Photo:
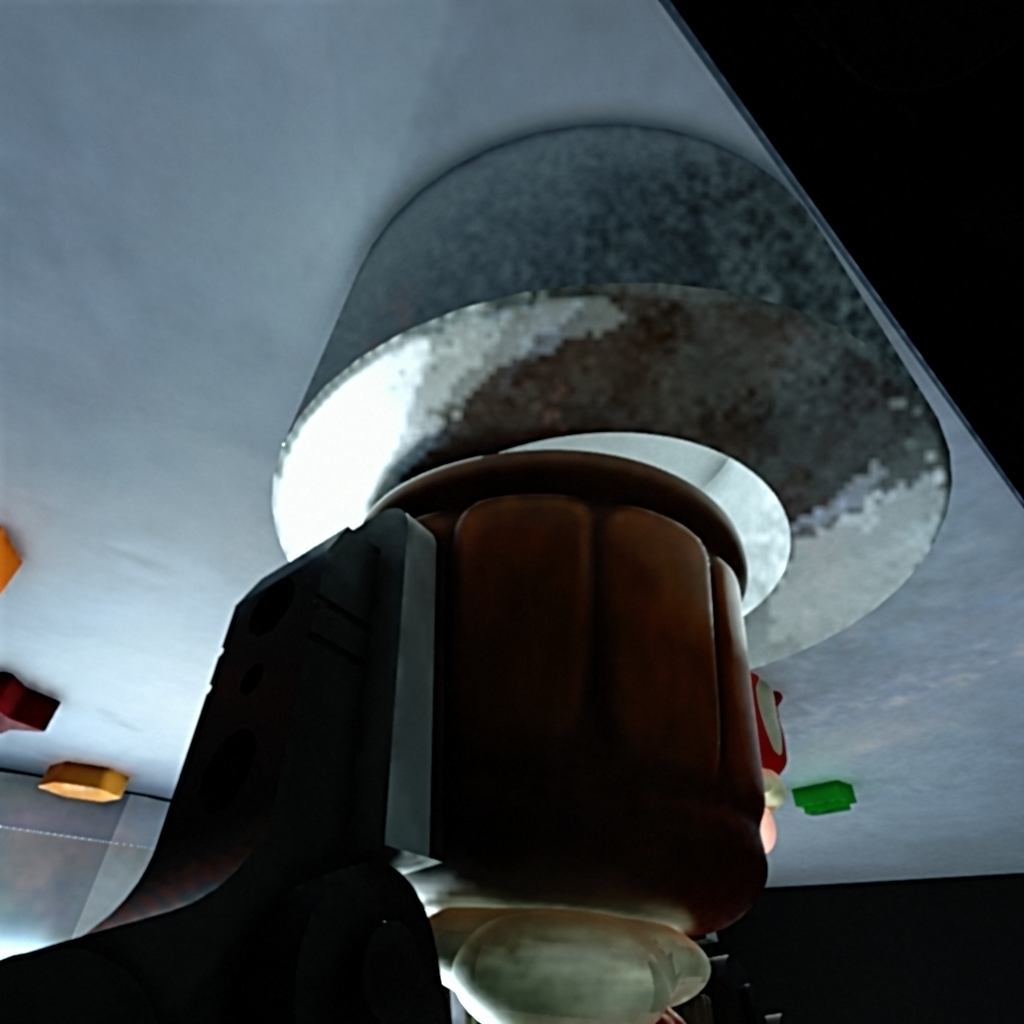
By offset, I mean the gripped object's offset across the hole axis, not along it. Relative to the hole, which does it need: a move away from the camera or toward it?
away
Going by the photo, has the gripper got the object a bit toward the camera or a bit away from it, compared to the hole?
A bit toward the camera, 3 mm.
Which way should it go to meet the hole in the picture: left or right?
Right
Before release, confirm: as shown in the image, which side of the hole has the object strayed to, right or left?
Left
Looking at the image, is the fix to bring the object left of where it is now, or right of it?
The fix is to bring it right.
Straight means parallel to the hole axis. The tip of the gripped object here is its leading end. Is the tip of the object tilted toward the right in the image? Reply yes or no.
yes
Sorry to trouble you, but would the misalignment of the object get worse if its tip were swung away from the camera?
No
